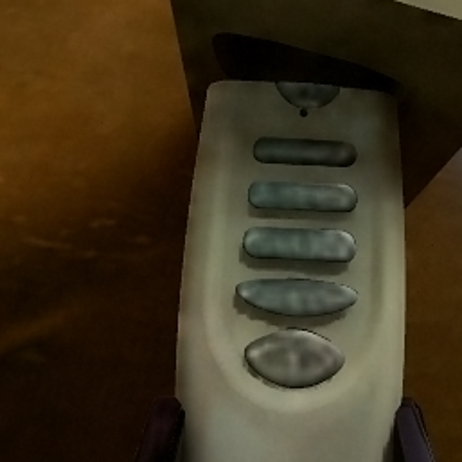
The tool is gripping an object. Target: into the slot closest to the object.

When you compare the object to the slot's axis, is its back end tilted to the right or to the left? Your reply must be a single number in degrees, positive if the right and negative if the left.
14

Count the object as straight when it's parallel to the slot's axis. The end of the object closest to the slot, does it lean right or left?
It leans left.

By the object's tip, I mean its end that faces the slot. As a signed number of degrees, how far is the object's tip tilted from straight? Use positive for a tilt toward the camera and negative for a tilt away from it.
+9°

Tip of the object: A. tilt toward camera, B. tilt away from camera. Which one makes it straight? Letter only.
B

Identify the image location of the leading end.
(302, 96)

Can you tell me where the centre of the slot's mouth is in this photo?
(307, 80)

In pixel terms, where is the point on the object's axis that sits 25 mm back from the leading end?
(298, 188)

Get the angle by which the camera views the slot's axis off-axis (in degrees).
56

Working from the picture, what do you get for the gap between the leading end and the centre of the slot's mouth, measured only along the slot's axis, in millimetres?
5.7

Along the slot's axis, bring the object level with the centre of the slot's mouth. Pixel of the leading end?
(307, 79)

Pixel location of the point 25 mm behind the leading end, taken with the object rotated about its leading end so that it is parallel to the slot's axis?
(276, 180)

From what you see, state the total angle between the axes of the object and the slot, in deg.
17
